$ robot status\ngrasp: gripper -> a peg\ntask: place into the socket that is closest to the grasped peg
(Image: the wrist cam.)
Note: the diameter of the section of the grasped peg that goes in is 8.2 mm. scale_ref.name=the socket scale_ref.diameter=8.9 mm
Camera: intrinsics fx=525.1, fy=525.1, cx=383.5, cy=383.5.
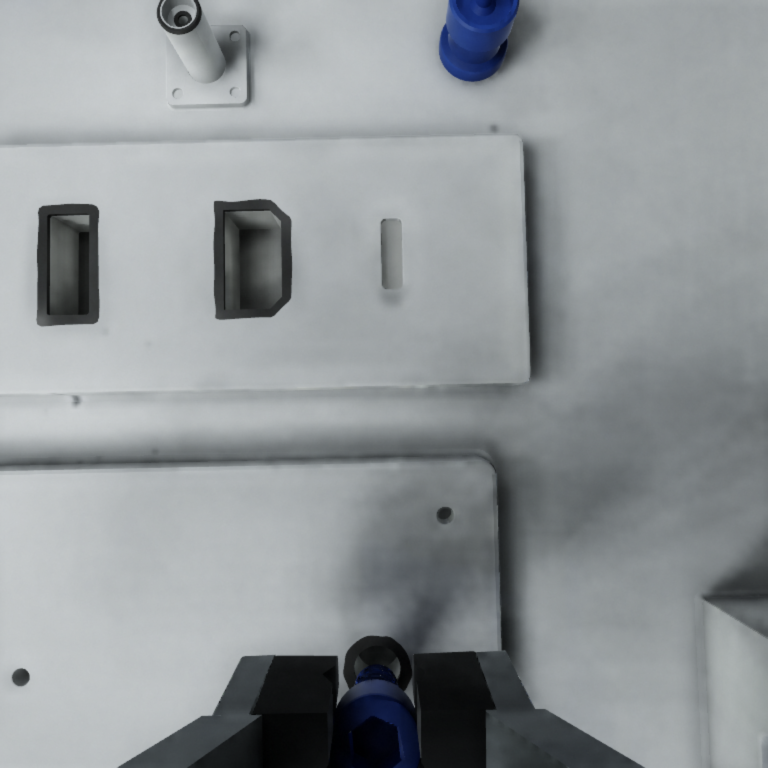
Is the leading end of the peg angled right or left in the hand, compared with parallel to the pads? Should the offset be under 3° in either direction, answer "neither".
neither

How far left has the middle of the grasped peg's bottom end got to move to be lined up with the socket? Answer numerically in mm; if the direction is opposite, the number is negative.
-0.1

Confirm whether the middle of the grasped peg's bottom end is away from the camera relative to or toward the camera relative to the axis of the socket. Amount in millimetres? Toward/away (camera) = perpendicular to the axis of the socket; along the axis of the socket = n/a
away, 2.5 mm

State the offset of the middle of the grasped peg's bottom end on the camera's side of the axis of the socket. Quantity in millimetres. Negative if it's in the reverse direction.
-2.5

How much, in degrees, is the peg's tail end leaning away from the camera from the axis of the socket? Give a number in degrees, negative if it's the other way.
-13

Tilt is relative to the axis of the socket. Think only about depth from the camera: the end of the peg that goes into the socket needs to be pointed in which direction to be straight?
Toward the camera
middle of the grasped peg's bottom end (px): [376, 687]
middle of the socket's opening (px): [377, 669]
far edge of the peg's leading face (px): [375, 712]
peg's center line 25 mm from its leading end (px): [375, 737]
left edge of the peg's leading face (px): [354, 686]
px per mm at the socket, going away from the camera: 5.3
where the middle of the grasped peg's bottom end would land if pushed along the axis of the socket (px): [376, 682]
